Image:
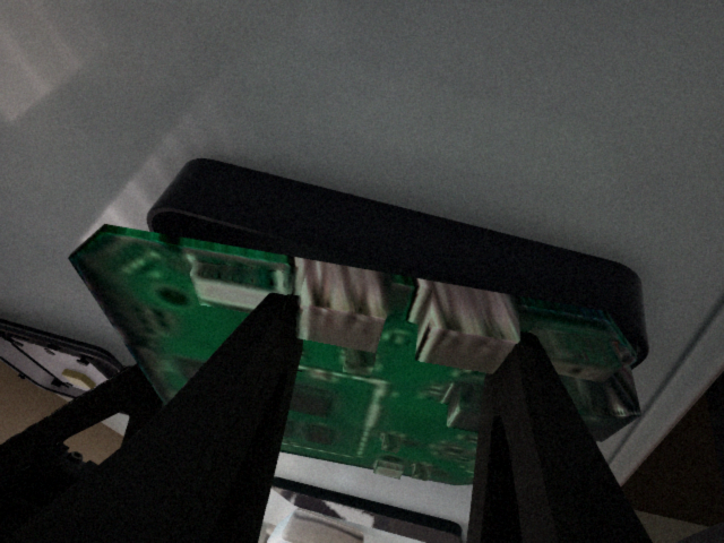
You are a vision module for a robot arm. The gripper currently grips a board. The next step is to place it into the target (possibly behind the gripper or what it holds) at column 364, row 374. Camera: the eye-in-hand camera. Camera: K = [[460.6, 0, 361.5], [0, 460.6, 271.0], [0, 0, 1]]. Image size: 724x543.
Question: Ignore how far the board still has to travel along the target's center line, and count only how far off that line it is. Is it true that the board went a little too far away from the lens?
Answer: No

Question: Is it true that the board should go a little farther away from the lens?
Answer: Yes

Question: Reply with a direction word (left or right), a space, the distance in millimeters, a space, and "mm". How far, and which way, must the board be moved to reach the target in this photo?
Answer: right 5.2 mm

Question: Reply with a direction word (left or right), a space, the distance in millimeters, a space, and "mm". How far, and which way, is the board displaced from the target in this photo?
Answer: left 5.2 mm

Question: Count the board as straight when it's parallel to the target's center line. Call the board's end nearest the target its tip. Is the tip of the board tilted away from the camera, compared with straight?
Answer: Yes

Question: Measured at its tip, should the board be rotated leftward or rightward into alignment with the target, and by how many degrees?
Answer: Rightward, 6°
